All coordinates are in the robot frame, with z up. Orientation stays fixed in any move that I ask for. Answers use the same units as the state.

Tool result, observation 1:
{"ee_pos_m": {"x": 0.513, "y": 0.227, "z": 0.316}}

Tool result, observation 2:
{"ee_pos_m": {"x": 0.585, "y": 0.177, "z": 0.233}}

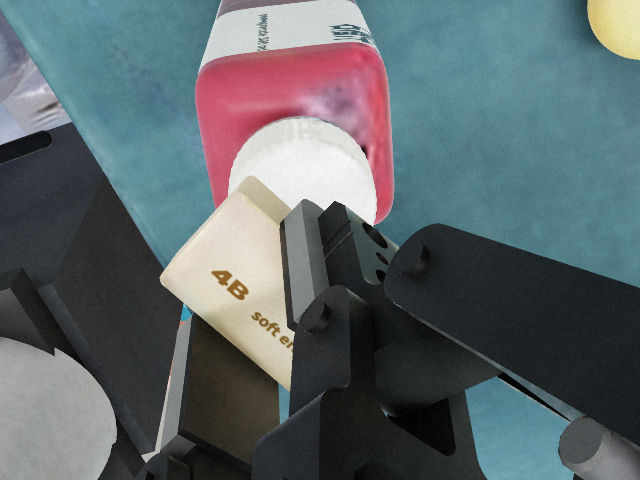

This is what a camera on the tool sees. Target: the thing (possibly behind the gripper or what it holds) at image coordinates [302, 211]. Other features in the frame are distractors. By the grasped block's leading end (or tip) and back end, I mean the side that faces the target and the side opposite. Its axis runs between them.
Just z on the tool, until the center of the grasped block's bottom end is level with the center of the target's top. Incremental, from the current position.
{"x": 0.000, "y": 0.000, "z": -0.037}
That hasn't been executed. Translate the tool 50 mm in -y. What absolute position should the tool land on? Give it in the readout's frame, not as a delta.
{"x": 0.585, "y": 0.127, "z": 0.233}
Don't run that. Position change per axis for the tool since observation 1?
{"x": 0.072, "y": -0.050, "z": -0.083}
